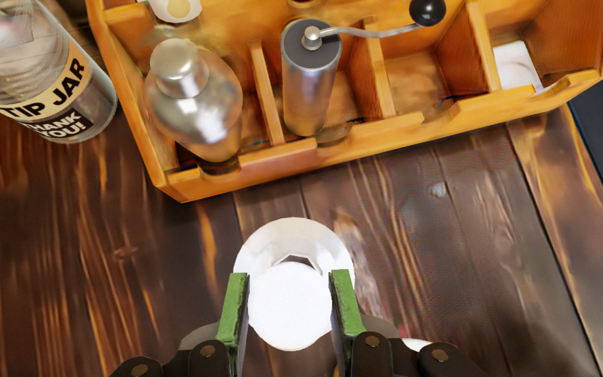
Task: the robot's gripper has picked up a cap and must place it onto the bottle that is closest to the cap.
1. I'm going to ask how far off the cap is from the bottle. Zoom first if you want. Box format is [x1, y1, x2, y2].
[150, 147, 380, 377]
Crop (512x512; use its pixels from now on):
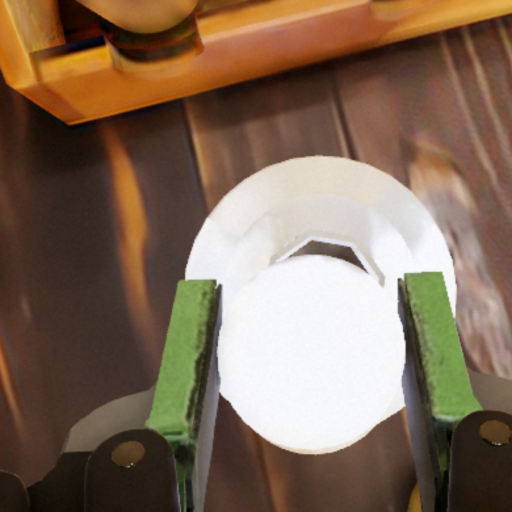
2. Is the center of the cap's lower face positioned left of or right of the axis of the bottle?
Left
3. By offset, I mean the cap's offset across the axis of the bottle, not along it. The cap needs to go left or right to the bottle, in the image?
Right
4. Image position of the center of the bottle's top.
[323, 291]
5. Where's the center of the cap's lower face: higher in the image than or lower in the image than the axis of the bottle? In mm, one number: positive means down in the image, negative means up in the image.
+13.4
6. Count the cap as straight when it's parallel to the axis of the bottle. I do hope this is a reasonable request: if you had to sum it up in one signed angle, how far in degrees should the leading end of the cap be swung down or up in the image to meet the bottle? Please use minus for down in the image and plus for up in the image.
+13°
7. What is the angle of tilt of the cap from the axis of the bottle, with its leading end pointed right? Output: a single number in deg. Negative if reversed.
+2
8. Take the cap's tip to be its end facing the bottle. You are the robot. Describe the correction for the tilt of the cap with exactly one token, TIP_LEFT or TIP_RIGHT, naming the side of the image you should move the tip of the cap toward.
TIP_LEFT
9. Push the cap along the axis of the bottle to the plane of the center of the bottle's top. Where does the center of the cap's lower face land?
[313, 356]
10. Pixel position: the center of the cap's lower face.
[313, 362]
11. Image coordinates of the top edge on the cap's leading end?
[314, 278]
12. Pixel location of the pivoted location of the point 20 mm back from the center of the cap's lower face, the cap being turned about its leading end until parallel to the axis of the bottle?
[314, 372]
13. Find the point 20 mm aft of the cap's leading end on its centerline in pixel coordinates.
[311, 345]
